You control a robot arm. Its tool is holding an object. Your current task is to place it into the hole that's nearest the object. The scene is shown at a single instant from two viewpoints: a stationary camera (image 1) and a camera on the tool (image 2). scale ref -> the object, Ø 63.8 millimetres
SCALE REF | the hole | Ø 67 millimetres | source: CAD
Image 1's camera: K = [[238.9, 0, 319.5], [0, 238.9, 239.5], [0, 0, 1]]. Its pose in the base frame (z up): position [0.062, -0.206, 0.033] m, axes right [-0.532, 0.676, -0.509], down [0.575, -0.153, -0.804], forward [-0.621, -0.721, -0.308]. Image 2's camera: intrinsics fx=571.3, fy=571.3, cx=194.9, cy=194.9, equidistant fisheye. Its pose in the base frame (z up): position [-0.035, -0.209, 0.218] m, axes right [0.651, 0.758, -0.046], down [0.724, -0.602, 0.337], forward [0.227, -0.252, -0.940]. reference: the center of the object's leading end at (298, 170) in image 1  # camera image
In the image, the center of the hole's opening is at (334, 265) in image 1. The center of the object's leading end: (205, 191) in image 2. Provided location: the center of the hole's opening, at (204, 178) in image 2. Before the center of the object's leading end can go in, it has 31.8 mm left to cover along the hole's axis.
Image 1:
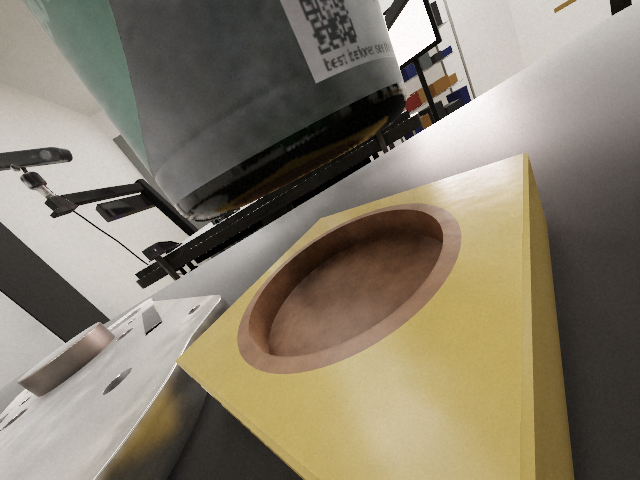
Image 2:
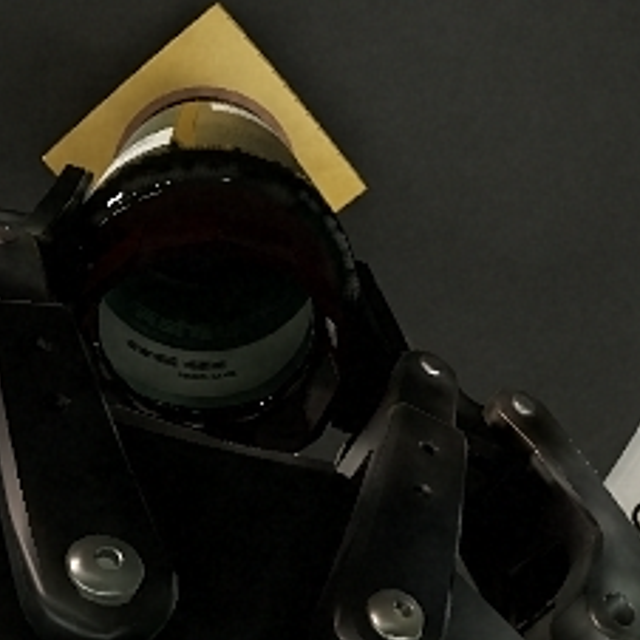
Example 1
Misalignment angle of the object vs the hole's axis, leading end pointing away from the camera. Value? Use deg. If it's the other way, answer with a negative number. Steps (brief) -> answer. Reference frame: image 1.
Leading end at (298, 170)
30 mm back along its center line: (239, 55)
If it were straight, that would be at (232, 60)
The difference has a component of 1.7 px closer to the camera
At about 2.01 px/mm, that's 1.7 / 2.01 = 0.8 mm
Its back end leans asin(0.8 / 30) = 2° that way, so its leading end points farther from the camera
Final answer: 2
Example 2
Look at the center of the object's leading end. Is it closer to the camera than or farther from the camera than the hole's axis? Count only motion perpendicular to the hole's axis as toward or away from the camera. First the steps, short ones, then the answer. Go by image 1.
Image 1: leading end at (298, 170), hole at (334, 265)
Image 2: leading end at (205, 191), hole at (204, 178)
Let g be the gap along the axis, d the offset away from image 1's camera, and s the offset to the right in image 1
s ≈ 5.8 mm
In image 1 it looks 28.3 mm out along the axis: 0.91 g + 0.42 d - 0.02 s = 28.3
In image 2 it looks 0.9 mm across the axis (right is positive): -1.0 d - 0.05 s = 0.9
Solving: g = 31.8 mm, d = -1.2 mm
Final answer: Closer
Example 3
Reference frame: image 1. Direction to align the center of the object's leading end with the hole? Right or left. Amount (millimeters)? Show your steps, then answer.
Leading end at (298, 170), hole at (334, 265)
Gap along the axis ≈ 31.8 mm
Pushed straight in, it lands at (350, 257)
Its miss has a component of 17.6 px right
Scale that way ≈ 3.05 px/mm
Offset = 17.6 / 3.05 = 5.8 mm
Final answer: 5.8 mm left
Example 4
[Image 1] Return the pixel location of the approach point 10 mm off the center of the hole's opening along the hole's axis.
(319, 241)
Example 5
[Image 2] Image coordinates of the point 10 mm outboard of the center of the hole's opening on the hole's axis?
(203, 186)
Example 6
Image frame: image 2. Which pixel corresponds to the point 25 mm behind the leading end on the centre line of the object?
(205, 213)
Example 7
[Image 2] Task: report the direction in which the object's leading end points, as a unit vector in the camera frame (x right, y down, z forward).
[0.02, -0.27, 0.96]
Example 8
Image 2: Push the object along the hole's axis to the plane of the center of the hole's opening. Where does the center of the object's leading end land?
(207, 165)
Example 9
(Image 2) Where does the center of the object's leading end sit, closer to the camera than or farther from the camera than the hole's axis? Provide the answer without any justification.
Closer
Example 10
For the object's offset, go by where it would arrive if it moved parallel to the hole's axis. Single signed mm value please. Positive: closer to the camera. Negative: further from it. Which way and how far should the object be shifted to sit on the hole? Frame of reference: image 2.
-5.8
